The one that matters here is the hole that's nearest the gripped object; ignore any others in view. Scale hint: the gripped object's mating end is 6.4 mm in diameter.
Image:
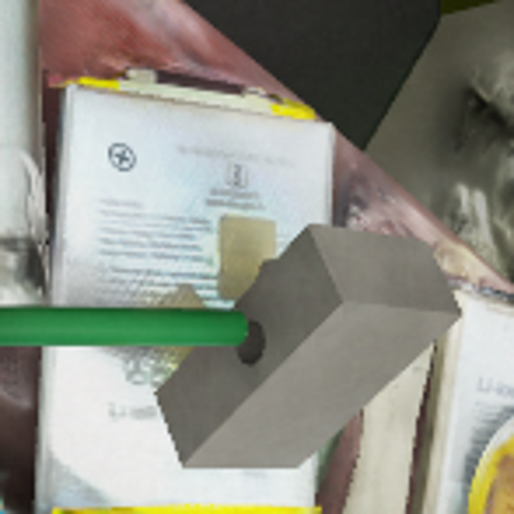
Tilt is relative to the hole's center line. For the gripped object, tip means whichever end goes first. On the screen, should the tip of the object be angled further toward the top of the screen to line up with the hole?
No
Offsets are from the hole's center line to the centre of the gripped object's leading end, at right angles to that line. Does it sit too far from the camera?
No.
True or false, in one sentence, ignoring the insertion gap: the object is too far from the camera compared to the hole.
False, it is not too far from the camera.
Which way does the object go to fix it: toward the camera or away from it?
Away from the camera, 1.5 mm.
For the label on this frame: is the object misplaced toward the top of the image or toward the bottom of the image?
Top
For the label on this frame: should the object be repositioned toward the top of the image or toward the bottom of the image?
Bottom
